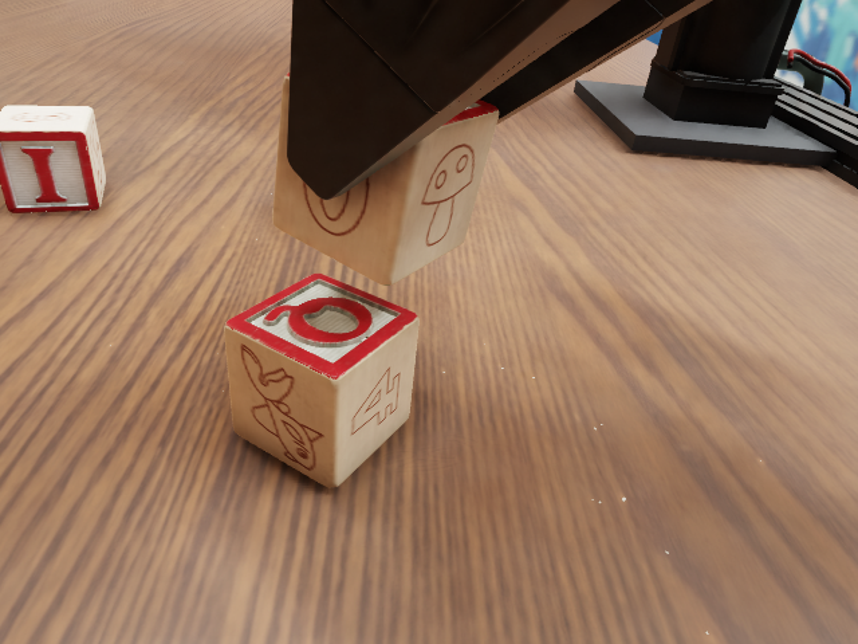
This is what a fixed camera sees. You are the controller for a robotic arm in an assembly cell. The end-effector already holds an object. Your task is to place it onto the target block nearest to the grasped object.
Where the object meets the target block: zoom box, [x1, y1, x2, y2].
[80, 20, 500, 440]
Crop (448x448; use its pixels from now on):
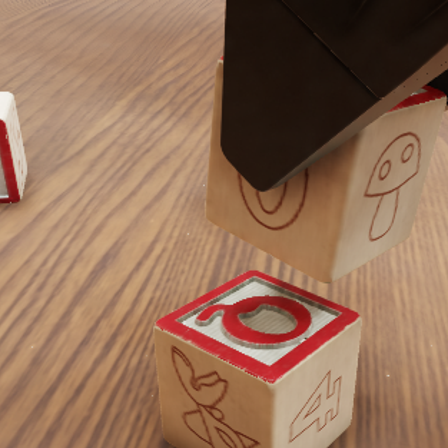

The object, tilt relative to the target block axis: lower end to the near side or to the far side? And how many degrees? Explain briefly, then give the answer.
Lower end at (311, 228)
10 mm back along its center line: (319, 182)
If it were straight, that would be at (313, 180)
The difference has a component of 0.8 px to the near side
At about 1.98 px/mm, that's 0.8 / 1.98 = 0.4 mm
Its upper end leans asin(0.4 / 10) = 2° that way, so its lower end points to the far side
Answer: 2 degrees to the far side

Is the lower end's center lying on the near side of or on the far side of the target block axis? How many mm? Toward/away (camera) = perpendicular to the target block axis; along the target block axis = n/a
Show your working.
Lower end at (311, 228), target block at (261, 318)
Gap along the axis ≈ 15.9 mm
Pushed straight on, it lands at (307, 297)
Its miss has a component of 22.0 px to the far side
Scale that way ≈ 2.6 px/mm
Offset = 22.0 / 2.6 = 8.5 mm
Answer: 8.5 mm to the far side

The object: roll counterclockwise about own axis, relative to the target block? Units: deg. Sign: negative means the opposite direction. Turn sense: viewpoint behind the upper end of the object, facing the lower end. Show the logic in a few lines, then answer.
Across its lower end, its midline runs from (253, 199) to (373, 260)
Matched to the target block, that would run from (252, 199) to (374, 260)
So it's rolled about 1° clockwise
Answer: -1

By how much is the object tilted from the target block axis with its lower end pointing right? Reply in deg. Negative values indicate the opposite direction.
-6

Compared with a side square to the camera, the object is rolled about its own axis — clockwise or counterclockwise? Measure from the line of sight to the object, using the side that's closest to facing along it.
Clockwise
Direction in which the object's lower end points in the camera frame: [-0.21, 0.81, 0.55]
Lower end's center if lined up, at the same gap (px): (262, 246)
